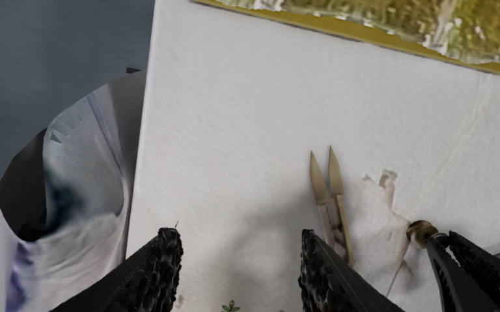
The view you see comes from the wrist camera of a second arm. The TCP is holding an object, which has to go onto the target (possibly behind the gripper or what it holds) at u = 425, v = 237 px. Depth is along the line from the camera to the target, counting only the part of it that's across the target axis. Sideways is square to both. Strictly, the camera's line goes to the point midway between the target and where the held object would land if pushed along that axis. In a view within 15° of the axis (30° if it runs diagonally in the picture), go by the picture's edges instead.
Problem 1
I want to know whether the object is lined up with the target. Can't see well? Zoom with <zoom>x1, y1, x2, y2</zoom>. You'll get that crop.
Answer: <zoom>390, 200, 490, 300</zoom>
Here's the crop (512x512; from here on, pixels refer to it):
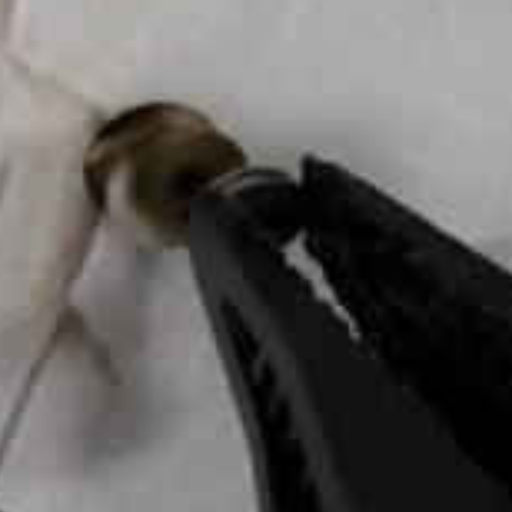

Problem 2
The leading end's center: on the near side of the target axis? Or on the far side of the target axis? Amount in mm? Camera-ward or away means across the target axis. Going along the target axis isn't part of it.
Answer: 5.7 mm to the far side

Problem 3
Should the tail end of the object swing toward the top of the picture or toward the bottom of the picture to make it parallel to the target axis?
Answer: Up

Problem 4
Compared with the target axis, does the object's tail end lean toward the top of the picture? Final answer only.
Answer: No

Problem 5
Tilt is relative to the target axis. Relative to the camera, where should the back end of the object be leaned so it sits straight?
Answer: Toward the camera

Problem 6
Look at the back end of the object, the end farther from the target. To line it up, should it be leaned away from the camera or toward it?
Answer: Toward it

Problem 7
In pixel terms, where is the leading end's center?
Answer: [243, 203]

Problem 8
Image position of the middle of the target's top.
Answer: [179, 189]

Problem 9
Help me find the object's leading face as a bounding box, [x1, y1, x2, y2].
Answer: [192, 164, 295, 241]

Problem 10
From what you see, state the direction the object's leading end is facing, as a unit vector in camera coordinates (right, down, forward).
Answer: [-0.05, -0.45, 0.89]

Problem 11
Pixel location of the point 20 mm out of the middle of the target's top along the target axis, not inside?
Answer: [254, 262]

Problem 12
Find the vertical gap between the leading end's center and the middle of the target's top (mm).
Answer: 4.5

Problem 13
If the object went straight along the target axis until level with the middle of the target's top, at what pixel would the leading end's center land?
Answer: [227, 188]
